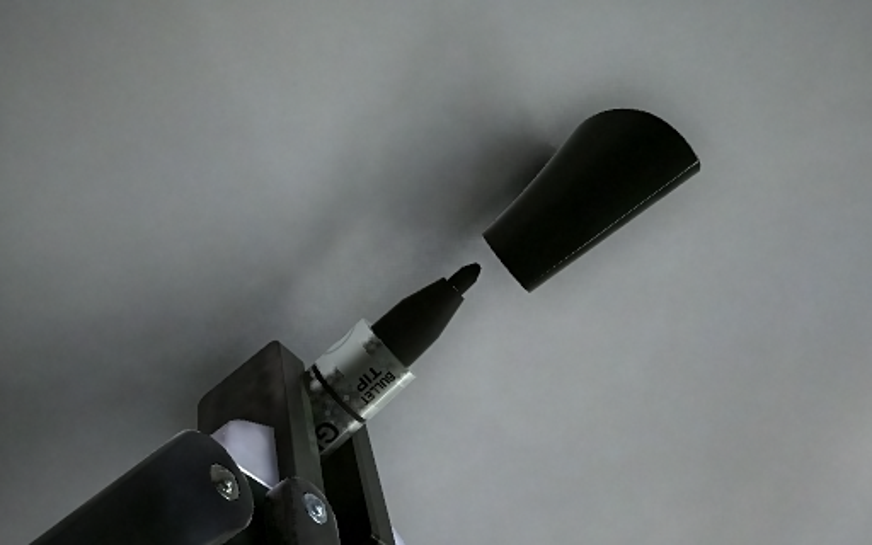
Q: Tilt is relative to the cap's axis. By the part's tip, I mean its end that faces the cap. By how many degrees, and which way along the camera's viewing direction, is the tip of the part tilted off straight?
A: 11° away from the camera

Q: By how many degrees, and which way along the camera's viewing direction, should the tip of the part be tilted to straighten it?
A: 11° toward the camera

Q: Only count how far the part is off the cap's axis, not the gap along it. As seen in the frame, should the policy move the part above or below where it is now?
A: Below

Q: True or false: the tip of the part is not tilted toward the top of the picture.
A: False

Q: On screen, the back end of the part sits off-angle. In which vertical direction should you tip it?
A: Up

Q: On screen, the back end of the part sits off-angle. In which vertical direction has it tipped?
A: Down
